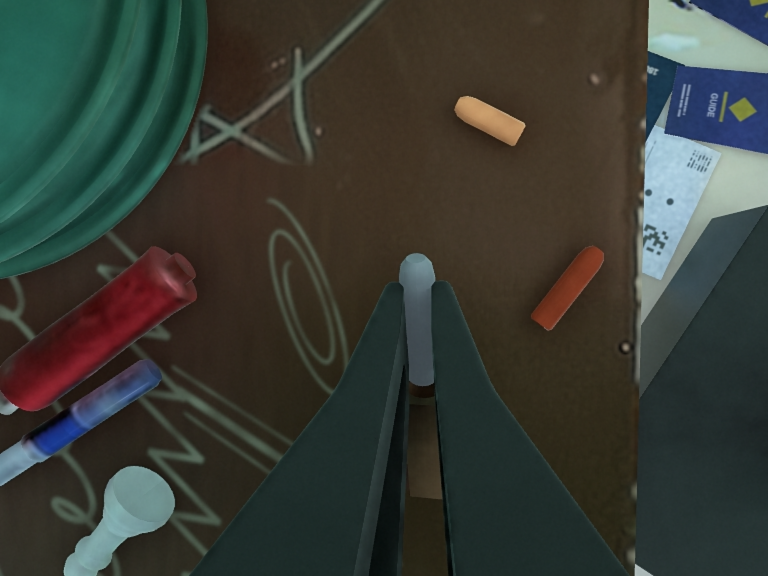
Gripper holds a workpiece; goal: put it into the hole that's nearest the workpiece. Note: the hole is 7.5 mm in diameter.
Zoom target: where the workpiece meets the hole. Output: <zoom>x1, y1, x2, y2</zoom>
<zoom>320, 200, 560, 440</zoom>
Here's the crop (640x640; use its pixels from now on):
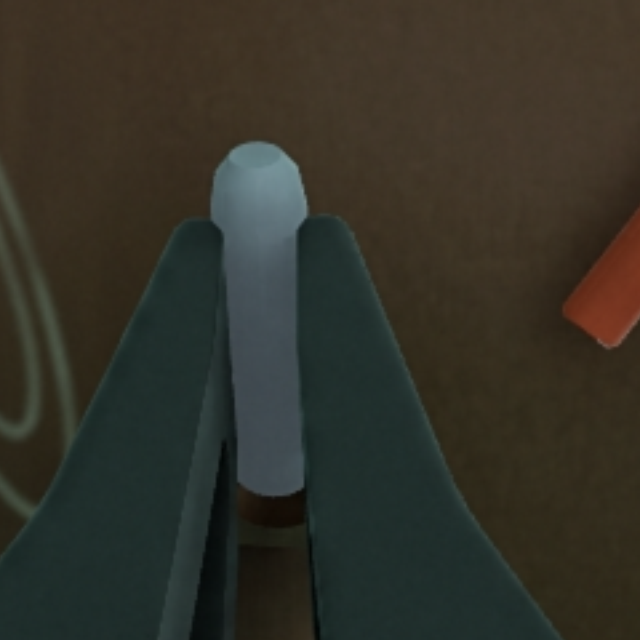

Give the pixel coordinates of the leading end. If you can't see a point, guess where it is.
[275, 472]

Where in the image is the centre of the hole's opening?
[280, 499]

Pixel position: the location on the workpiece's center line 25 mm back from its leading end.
[257, 192]

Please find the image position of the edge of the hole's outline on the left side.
[231, 501]

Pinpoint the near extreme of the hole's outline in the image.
[282, 528]

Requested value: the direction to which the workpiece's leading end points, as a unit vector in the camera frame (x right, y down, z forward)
[0.08, 0.85, 0.53]

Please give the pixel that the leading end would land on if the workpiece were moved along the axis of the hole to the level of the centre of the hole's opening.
[277, 497]

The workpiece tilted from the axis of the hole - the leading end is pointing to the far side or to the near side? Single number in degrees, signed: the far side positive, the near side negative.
+6

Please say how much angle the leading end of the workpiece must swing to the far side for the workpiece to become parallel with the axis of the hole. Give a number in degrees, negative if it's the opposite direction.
-6
